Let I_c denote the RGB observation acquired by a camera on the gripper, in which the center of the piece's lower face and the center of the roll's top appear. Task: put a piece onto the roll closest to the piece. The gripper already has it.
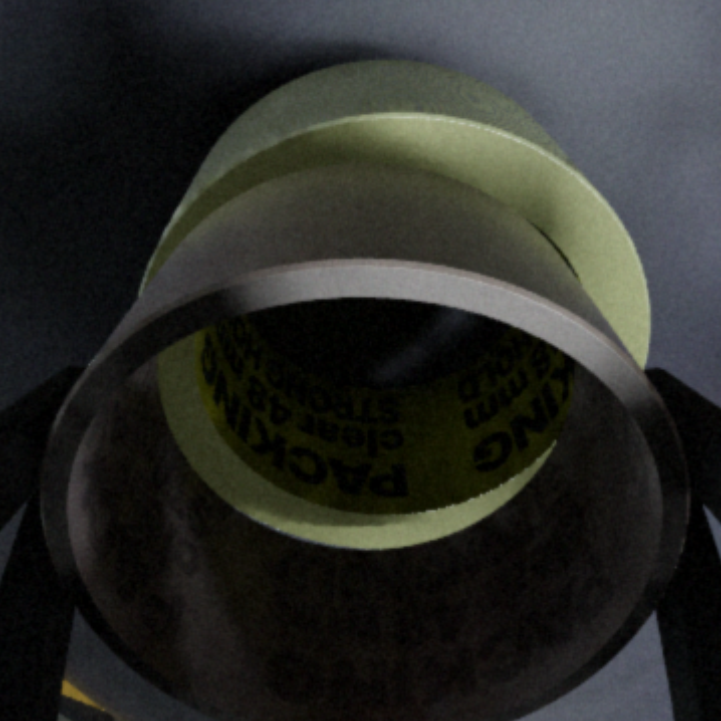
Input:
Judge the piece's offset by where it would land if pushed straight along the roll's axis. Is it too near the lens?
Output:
Yes
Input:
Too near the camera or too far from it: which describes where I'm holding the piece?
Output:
Too near the camera.
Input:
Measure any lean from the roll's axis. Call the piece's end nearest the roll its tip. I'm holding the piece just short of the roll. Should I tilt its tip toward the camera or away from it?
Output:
Toward the camera.
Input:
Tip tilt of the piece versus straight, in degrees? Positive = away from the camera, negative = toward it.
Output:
+6°
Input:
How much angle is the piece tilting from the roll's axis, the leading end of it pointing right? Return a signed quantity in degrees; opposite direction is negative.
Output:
+1
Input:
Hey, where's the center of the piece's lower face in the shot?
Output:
[365, 391]
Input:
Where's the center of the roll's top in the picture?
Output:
[396, 372]
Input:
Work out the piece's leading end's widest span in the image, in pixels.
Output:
458
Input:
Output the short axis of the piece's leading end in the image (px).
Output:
400
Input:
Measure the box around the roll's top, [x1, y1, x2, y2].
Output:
[132, 114, 651, 549]
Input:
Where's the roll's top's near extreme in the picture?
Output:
[381, 112]
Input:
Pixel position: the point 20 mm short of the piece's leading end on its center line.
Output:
[365, 452]
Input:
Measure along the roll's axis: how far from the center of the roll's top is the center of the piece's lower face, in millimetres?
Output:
6.5 mm
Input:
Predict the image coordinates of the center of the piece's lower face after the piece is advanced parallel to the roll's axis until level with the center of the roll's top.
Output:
[364, 371]
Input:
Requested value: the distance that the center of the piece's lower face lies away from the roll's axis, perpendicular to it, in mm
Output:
5.9
